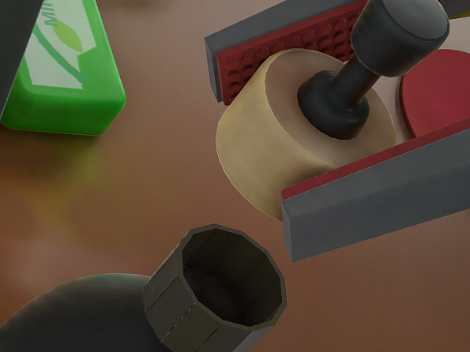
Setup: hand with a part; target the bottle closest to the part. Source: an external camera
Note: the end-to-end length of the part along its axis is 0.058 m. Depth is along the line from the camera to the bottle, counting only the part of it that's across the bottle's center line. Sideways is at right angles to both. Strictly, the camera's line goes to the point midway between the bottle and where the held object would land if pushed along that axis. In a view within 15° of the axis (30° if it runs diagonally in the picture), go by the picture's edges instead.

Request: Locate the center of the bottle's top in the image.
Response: [232, 277]

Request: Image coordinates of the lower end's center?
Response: [282, 165]

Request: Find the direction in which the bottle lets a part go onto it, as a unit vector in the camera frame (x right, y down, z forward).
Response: [-0.49, 0.55, 0.68]

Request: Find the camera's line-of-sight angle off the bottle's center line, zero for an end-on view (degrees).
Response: 46°

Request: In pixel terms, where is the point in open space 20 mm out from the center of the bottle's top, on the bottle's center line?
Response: [272, 232]

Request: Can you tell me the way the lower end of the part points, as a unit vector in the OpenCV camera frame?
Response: [-0.48, 0.56, 0.67]

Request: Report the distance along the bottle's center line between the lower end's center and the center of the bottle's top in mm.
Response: 35 mm

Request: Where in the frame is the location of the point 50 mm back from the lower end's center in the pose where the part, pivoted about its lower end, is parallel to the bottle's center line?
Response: [397, 34]

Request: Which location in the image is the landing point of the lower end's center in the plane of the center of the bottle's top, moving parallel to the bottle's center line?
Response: [212, 246]

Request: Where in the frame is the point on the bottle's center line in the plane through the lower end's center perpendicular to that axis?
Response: [304, 197]

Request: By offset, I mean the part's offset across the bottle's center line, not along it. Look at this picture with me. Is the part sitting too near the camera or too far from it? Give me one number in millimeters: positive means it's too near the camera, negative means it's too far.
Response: -3 mm

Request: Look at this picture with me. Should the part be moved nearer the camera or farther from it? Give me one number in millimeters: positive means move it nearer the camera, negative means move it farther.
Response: +3 mm
